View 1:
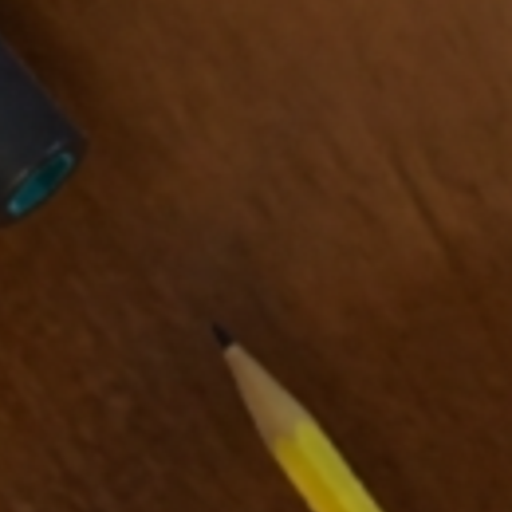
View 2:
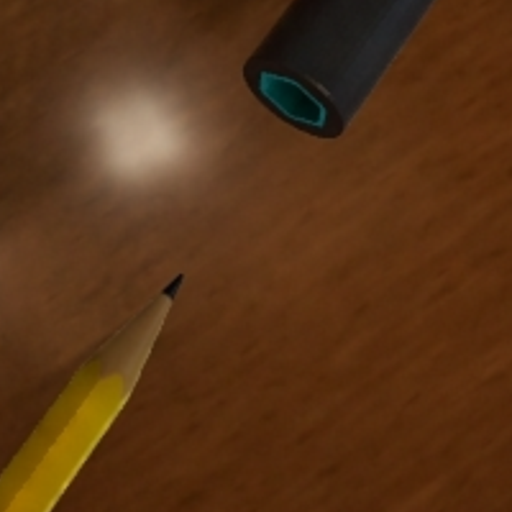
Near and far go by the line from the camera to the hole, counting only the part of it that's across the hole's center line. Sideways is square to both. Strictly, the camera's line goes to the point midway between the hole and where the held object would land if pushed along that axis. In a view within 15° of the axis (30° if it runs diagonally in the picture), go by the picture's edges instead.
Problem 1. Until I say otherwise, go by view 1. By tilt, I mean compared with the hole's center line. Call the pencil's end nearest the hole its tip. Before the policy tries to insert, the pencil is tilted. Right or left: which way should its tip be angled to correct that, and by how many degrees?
Left, 7.6 degrees
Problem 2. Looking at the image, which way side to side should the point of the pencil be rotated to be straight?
Left
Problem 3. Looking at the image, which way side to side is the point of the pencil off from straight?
Right
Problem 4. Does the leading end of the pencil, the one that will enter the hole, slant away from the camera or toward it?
away
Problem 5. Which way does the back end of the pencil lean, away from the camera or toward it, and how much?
Toward the camera, 6.5 degrees.
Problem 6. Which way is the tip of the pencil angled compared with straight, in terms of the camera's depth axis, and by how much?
Away from the camera, 6.5°
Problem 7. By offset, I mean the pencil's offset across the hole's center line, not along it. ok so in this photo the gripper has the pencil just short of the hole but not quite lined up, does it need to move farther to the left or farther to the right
farther to the left
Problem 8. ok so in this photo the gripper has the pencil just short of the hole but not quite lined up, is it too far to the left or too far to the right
too far to the right
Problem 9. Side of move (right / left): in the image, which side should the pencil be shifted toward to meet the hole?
Left
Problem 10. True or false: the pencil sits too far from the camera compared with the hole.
True
